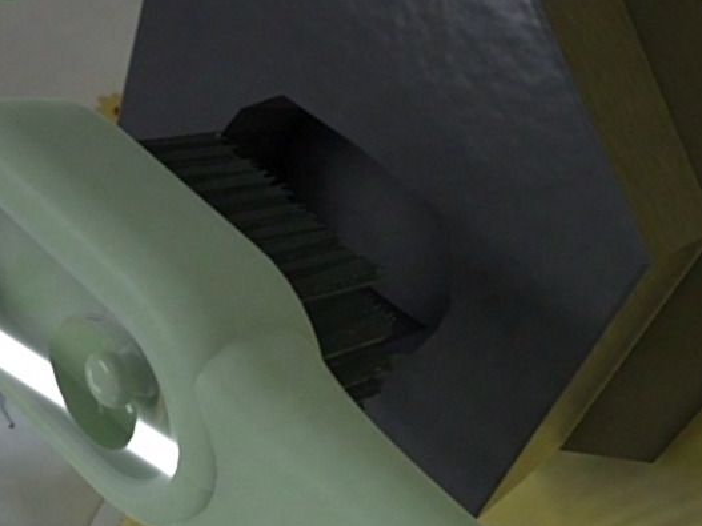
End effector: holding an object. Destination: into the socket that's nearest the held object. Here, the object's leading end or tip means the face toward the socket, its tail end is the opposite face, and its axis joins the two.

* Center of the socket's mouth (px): [327, 227]
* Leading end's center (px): [277, 272]
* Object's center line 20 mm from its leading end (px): [175, 297]
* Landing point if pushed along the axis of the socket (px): [361, 251]

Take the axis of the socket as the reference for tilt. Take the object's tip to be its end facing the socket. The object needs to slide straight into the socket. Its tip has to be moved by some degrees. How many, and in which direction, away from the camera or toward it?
6 degrees, away from the camera.

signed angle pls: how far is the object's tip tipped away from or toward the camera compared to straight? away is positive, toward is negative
-6°

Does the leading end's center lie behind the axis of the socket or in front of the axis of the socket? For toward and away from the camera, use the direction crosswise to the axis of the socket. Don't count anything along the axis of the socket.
In front

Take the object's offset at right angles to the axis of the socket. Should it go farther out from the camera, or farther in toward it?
Farther out from the camera, 6 mm.
